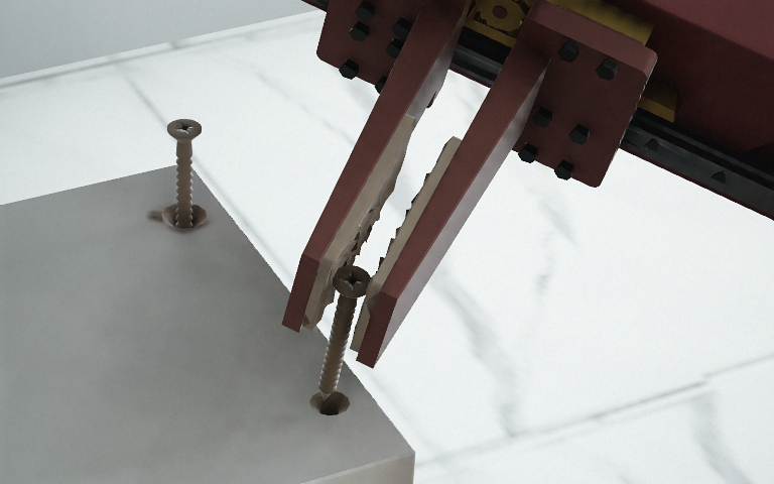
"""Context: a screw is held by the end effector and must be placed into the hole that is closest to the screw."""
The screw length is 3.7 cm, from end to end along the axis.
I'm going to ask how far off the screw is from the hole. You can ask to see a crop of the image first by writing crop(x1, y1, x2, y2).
crop(190, 230, 440, 480)
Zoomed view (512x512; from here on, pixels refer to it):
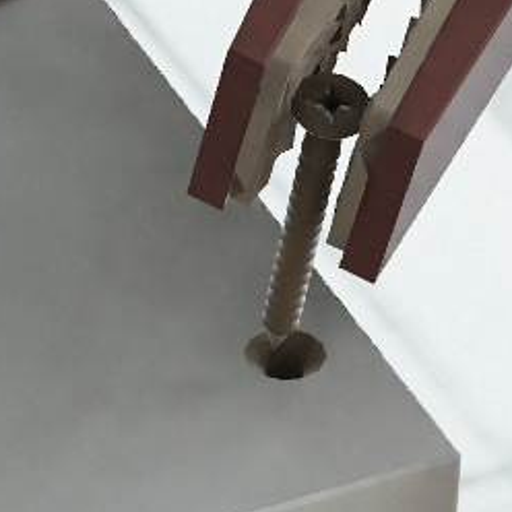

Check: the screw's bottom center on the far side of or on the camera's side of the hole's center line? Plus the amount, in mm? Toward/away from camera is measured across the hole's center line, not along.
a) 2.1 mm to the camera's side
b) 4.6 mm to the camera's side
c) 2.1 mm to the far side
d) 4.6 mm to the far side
a

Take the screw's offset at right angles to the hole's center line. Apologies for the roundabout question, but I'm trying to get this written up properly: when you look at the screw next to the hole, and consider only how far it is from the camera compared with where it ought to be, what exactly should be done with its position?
Move it farther from the camera

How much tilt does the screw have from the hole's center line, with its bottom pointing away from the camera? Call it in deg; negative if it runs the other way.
+14

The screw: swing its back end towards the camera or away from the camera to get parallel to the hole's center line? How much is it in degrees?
away, 14°

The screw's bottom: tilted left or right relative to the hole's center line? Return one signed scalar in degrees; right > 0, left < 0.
-7
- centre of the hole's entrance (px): [285, 354]
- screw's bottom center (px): [273, 350]
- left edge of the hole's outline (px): [250, 352]
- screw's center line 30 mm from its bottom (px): [320, 150]
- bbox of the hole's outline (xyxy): [250, 332, 319, 376]
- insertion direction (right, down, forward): [-0.05, 0.82, 0.57]
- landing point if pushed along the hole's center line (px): [272, 367]
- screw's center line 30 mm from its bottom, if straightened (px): [284, 89]
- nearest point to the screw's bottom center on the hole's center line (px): [285, 337]
